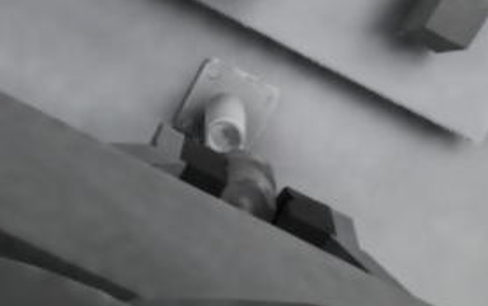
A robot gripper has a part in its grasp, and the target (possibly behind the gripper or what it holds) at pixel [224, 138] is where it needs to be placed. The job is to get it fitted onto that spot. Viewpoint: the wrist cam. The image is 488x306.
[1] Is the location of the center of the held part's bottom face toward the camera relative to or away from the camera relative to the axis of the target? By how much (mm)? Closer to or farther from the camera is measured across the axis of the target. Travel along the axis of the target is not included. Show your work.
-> Leading end at (240, 184), target at (224, 138)
Gap along the axis ≈ 1.4 mm
Pushed straight on, it lands at (240, 181)
Its miss has a component of 43.1 px away from the camera
Scale that way ≈ 4.51 px/mm
Offset = 43.1 / 4.51 = 9.6 mm
Final answer: 9.6 mm away

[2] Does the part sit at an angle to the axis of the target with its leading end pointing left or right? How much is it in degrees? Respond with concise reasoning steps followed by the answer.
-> Leading end at (240, 184)
10 mm back along its center line: (240, 202)
If it were straight, that would be at (240, 207)
The difference has a component of 0.4 px left
At about 5.17 px/mm, that's 0.4 / 5.17 = 0.1 mm
Its back end leans asin(0.1 / 10) = 1° that way, so its leading end points right
Final answer: 1° right

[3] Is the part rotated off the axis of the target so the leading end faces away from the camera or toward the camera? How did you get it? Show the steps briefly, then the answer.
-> Leading end at (240, 184)
10 mm back along its center line: (240, 202)
If it were straight, that would be at (240, 207)
The difference has a component of 4.4 px toward the camera
At about 4.65 px/mm, that's 4.4 / 4.65 = 0.9 mm
Its back end leans asin(0.9 / 10) = 5° that way, so its leading end points away from the camera
Final answer: away
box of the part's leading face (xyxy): [204, 149, 276, 218]
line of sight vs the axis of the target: 23°
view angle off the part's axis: 20°
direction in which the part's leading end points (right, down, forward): [-0.02, -0.27, 0.96]
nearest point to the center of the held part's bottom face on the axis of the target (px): (224, 141)
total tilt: 5°
